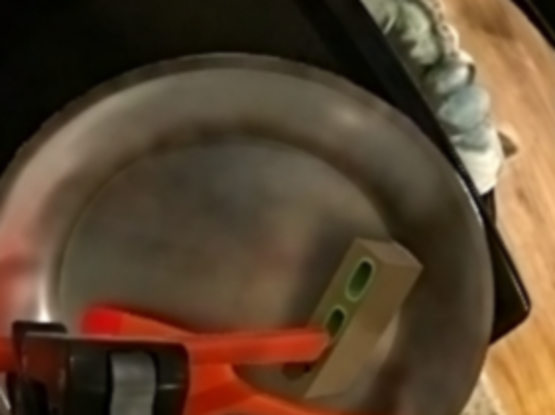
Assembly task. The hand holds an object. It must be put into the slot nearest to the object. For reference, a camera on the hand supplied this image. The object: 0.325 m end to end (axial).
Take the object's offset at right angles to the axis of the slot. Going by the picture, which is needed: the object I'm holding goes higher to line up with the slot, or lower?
higher
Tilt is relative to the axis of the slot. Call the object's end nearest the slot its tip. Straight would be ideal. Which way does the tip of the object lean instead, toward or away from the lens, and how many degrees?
Toward the lens, 4°
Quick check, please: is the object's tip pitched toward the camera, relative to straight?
Yes
